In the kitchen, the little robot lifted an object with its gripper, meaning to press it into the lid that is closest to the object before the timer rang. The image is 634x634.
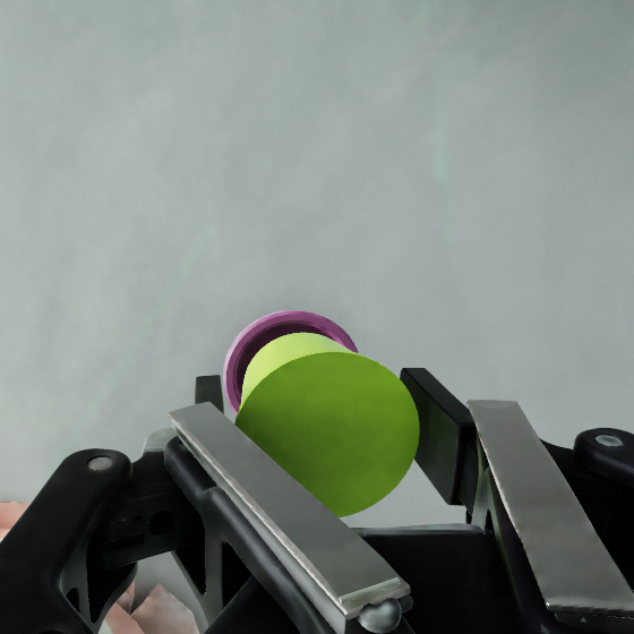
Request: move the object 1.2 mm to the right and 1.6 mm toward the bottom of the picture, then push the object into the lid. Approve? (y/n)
No. Tilt the object's back end 3° toward the top of the picture, pivoting on its leading end. Then make that move, and slide it straight in.

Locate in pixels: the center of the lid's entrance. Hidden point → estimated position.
[293, 377]

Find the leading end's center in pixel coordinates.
[299, 384]

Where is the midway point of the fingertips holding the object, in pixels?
[306, 398]

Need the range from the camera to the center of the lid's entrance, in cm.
21.2 cm

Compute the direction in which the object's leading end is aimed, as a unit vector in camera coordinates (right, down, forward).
[-0.07, -0.19, 0.98]

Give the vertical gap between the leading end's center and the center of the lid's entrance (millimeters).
18.6 mm

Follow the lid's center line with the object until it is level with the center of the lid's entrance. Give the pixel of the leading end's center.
[290, 372]

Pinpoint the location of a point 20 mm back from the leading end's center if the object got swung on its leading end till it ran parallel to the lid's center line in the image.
[312, 399]

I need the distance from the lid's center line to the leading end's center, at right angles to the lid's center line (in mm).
2.0 mm
